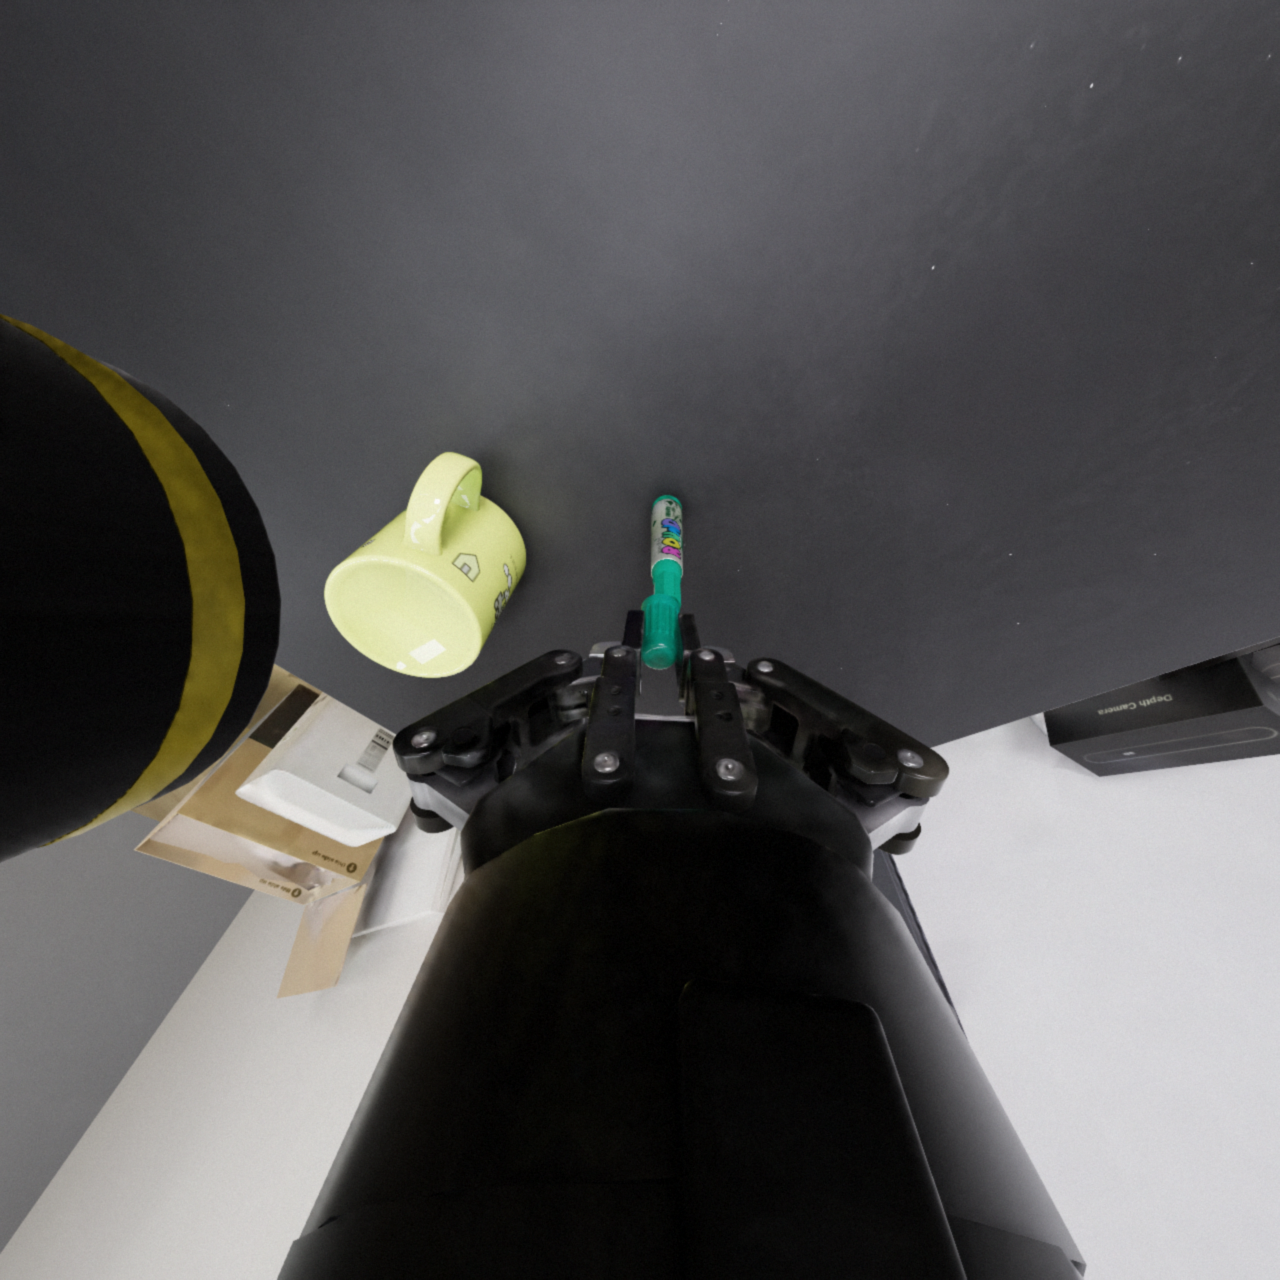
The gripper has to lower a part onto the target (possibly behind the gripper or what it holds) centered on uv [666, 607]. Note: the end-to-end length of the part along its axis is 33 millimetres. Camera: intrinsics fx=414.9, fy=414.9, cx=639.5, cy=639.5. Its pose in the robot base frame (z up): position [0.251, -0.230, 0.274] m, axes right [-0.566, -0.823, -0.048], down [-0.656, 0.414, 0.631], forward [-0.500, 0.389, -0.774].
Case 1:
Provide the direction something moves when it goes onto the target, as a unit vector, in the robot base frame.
[0.00, 0.00, -1.00]
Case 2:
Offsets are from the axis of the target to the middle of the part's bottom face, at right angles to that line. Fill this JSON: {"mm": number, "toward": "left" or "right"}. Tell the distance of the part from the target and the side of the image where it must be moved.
{"mm": 3.3, "toward": "right"}
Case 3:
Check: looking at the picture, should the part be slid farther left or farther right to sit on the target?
Farther right
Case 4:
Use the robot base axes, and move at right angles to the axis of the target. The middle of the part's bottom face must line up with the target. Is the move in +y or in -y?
-y
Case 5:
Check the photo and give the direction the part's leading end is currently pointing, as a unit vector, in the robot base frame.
[0.03, -0.02, -1.00]
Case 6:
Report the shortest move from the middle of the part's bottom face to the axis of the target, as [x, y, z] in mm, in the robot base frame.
[-1.4, -3.1, 0.0]
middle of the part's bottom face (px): [659, 609]
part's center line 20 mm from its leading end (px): [659, 637]
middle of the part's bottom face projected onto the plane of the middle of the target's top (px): [659, 608]
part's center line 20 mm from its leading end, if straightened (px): [659, 636]
